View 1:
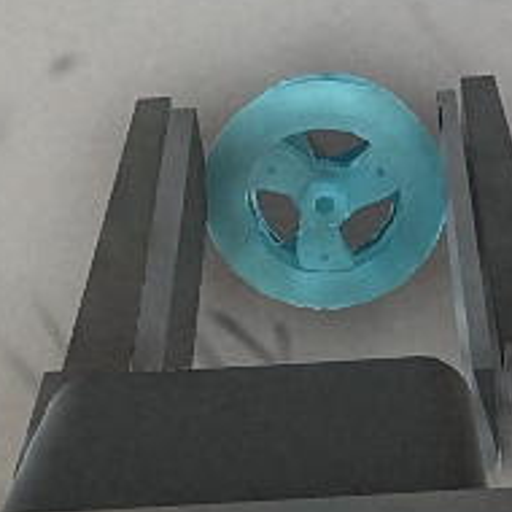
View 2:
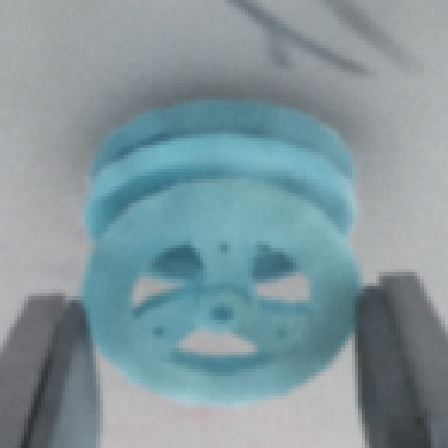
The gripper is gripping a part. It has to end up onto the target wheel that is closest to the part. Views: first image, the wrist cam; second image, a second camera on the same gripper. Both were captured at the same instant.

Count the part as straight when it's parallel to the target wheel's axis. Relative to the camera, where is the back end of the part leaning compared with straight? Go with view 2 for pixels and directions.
Toward the camera
